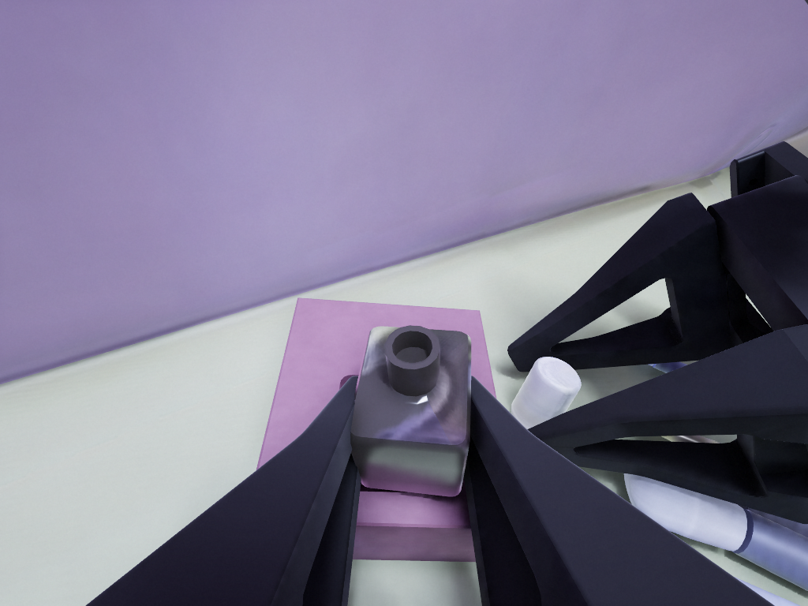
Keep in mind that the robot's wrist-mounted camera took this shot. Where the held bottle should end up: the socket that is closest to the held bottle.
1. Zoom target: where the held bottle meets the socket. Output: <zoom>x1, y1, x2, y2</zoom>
<zoom>290, 270, 610, 590</zoom>
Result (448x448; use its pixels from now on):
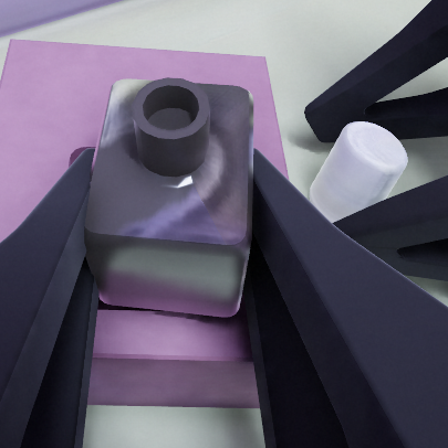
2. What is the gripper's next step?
Tilt the held bottle's upper end 6° right and 4° farther from the camera, pivoting on its leading end. Roll it 7° counterclockwise, as seen from its upper end. Move the held bottle 0.0080 m left and 0.0022 m farther from the camera. Then push it straight in.
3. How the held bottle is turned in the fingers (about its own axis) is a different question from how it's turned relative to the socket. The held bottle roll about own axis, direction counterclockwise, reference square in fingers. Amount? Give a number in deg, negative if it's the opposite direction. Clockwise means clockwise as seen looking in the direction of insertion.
-7
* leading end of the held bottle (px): (175, 232)
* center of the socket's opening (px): (137, 221)
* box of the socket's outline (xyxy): [52, 145, 217, 313]
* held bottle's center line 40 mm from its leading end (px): (179, 112)
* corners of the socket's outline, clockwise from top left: (70, 145), (205, 152), (217, 313), (52, 308)
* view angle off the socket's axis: 30°
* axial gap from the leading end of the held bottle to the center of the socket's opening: 0.0031 m
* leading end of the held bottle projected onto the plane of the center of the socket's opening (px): (173, 240)
